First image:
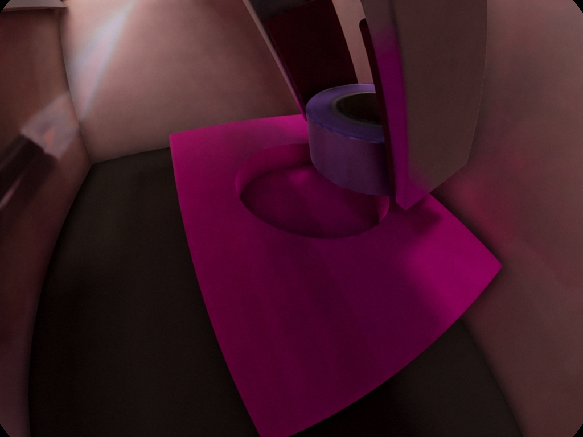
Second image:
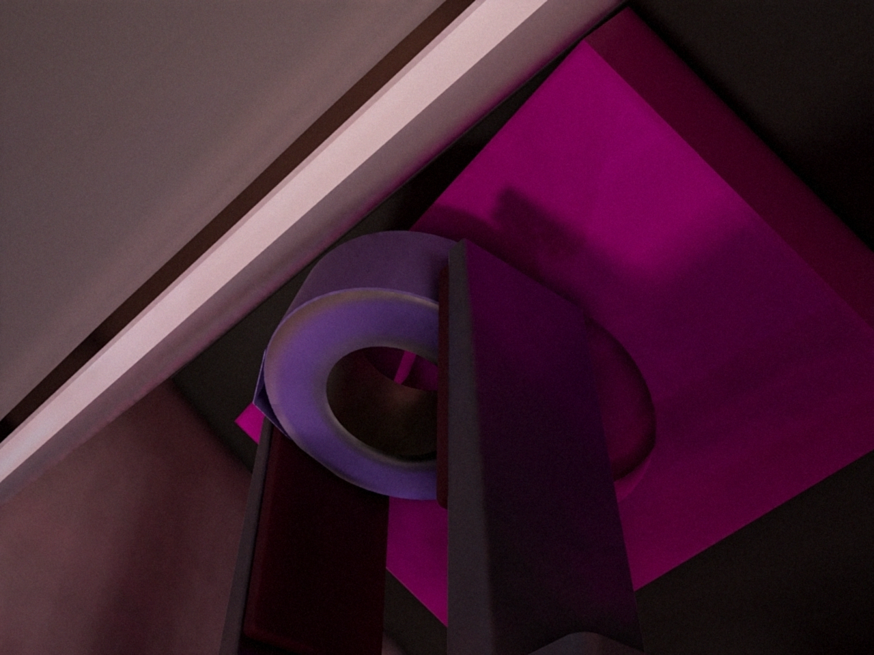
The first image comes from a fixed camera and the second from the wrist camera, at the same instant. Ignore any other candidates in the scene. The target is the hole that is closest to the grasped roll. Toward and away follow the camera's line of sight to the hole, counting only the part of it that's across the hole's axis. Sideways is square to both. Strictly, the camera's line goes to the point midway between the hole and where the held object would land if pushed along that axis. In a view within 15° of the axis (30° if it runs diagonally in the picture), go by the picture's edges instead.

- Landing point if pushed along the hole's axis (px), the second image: (427, 321)
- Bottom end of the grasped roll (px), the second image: (410, 339)
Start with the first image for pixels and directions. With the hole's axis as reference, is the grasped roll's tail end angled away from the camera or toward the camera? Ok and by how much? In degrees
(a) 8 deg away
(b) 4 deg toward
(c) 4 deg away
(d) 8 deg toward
d
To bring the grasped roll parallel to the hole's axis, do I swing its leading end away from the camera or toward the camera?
Toward
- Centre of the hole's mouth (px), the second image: (513, 410)
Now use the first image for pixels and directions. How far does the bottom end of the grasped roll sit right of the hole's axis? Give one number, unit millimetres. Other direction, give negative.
16.7
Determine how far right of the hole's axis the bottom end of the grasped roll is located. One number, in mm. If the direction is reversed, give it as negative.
16.7
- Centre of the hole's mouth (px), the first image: (315, 176)
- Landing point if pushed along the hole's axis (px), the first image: (369, 167)
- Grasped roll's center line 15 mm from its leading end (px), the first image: (377, 109)
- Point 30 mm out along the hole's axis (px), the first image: (331, 82)
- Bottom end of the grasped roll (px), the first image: (374, 149)
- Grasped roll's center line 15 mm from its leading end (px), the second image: (387, 395)
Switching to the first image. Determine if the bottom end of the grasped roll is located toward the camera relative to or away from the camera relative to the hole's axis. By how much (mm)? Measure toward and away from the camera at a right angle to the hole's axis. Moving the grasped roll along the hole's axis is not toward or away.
Away, 15.0 mm
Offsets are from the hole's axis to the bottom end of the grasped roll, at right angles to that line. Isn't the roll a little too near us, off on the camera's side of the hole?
No
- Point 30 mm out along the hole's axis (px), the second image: (451, 506)
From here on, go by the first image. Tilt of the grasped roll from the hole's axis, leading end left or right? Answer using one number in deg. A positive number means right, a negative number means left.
10
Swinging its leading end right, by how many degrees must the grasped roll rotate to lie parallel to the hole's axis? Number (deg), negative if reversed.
-10
